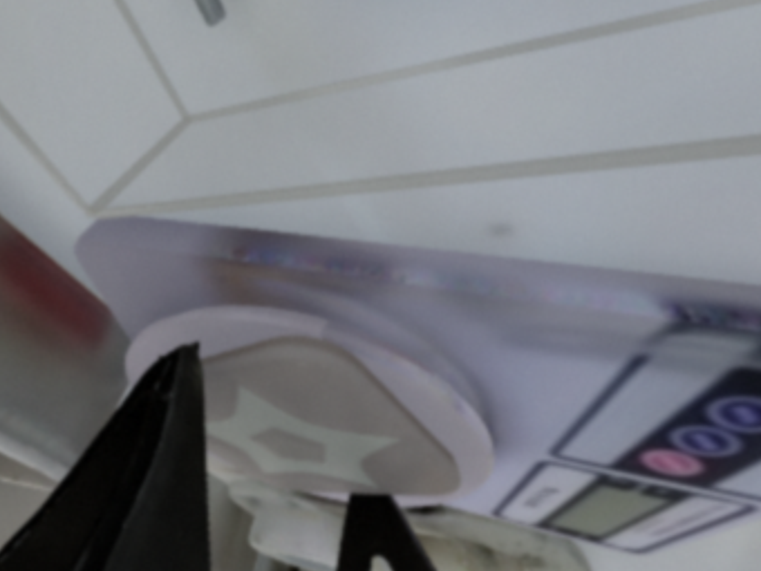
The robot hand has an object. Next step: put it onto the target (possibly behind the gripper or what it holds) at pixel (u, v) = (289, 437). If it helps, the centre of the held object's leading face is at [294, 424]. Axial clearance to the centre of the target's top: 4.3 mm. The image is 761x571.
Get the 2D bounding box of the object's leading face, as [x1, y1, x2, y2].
[128, 320, 471, 473]
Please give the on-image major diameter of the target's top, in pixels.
386 px
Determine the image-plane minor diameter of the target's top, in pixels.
152 px
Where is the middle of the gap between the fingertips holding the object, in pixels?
[289, 436]
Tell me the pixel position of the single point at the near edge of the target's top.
[316, 337]
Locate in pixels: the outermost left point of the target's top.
[127, 385]
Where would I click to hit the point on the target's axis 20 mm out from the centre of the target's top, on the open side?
[273, 499]
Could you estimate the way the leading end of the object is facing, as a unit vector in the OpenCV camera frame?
[0.22, -0.71, 0.67]
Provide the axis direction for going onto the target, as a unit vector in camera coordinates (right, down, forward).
[0.27, -0.69, 0.67]
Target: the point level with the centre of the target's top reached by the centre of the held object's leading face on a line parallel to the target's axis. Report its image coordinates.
[297, 410]
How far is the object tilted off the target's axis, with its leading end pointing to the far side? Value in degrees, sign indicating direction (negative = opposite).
0
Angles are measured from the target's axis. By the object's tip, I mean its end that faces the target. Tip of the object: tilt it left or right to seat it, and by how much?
Right by 3°
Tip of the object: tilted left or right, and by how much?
Left by 3°
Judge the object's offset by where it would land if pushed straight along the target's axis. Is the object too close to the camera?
Yes.
